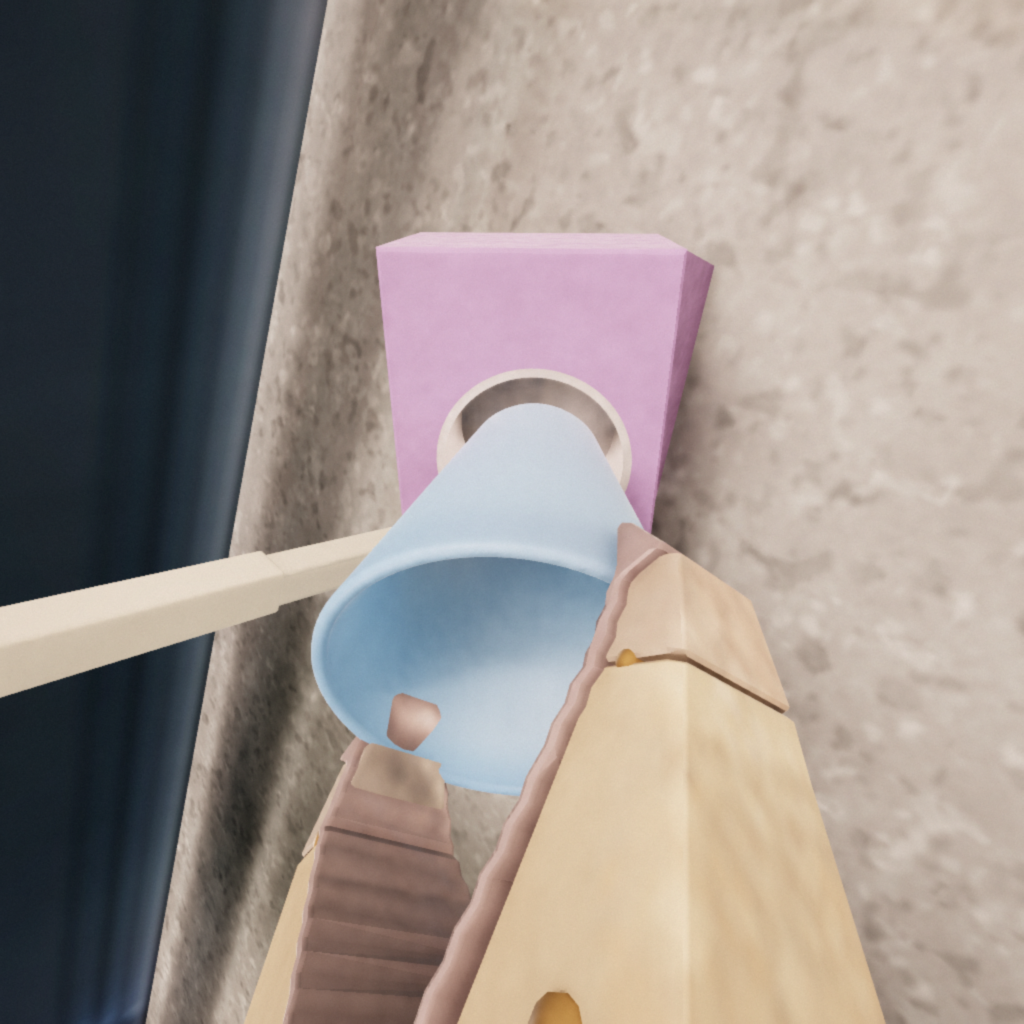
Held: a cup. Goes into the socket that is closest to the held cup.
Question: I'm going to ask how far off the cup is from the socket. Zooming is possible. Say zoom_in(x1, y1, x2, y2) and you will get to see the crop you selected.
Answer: zoom_in(280, 300, 780, 800)
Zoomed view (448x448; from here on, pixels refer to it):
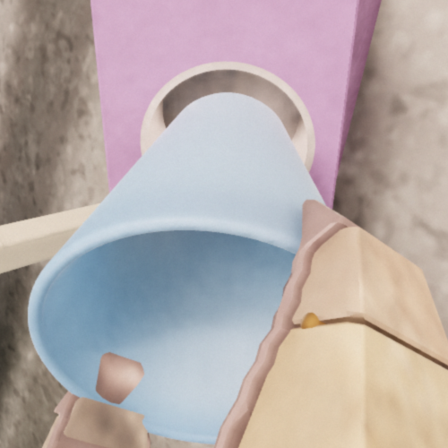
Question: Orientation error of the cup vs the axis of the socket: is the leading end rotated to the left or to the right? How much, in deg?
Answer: 1 deg right
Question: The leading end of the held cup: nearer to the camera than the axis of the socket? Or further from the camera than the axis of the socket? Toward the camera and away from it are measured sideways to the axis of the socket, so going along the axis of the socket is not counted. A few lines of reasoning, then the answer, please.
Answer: Leading end at [228, 141], socket at [226, 148]
Gap along the axis ≈ 5.1 mm
Pushed straight in, it lands at [229, 136]
Its miss has a component of 12.3 px nearer to the camera
Scale that way ≈ 2.43 px/mm
Offset = 12.3 / 2.43 = 5.1 mm
Final answer: nearer
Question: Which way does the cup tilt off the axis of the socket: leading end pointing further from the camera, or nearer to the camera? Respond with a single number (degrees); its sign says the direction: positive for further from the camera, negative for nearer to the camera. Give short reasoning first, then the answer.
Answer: Leading end at [228, 141]
50 mm back along its center line: [217, 232]
If it were straight, that would be at [221, 210]
The difference has a component of 24.0 px further from the camera
At about 2.91 px/mm, that's 24.0 / 2.91 = 8.2 mm
Its back end leans asin(8.2 / 50) = 9° that way, so its leading end points nearer to the camera
Final answer: -9
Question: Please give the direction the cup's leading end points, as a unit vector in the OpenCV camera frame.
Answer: [0.10, -0.61, 0.78]
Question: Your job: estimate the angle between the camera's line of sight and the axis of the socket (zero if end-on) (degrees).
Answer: 24
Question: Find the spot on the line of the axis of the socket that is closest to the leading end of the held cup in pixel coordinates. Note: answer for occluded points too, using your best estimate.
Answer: [225, 153]
